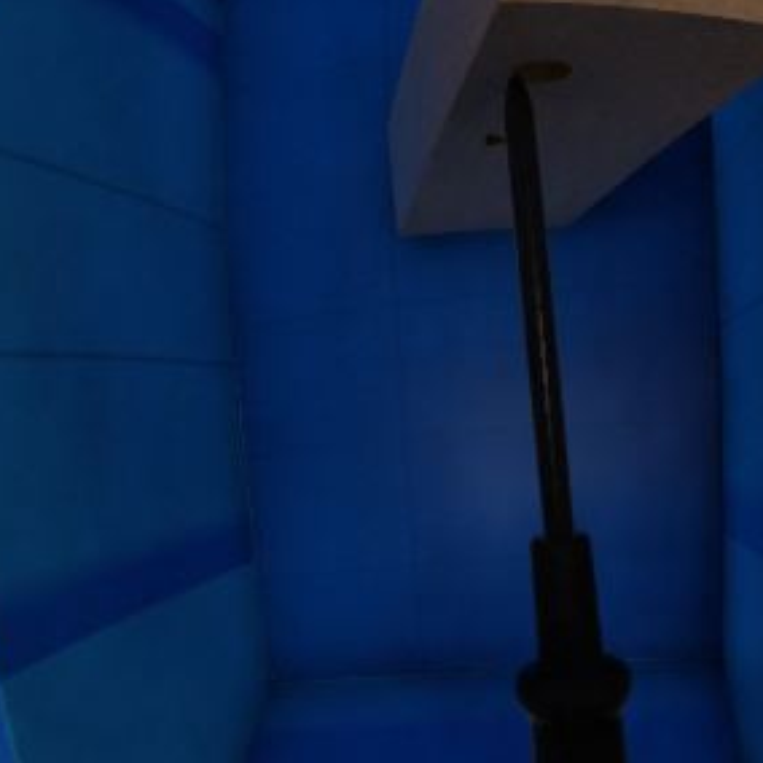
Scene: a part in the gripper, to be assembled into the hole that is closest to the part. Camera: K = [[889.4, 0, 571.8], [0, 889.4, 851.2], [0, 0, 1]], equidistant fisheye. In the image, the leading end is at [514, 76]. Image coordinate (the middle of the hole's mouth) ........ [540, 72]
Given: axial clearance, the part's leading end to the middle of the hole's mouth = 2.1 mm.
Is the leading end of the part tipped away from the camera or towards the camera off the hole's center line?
Towards
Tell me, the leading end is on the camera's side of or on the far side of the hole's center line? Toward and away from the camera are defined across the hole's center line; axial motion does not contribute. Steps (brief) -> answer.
Leading end at [514, 76], hole at [540, 72]
Gap along the axis ≈ 2.1 mm
Pushed straight in, it lands at [513, 63]
Its miss has a component of 10.9 px towards the camera
Scale that way ≈ 2.73 px/mm
Offset = 10.9 / 2.73 = 4.0 mm
=> Camera's side
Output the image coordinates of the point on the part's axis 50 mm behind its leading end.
[549, 430]
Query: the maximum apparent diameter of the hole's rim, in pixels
63 px
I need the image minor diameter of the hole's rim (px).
22 px
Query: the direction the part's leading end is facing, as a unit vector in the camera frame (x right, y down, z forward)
[-0.09, -0.87, -0.48]
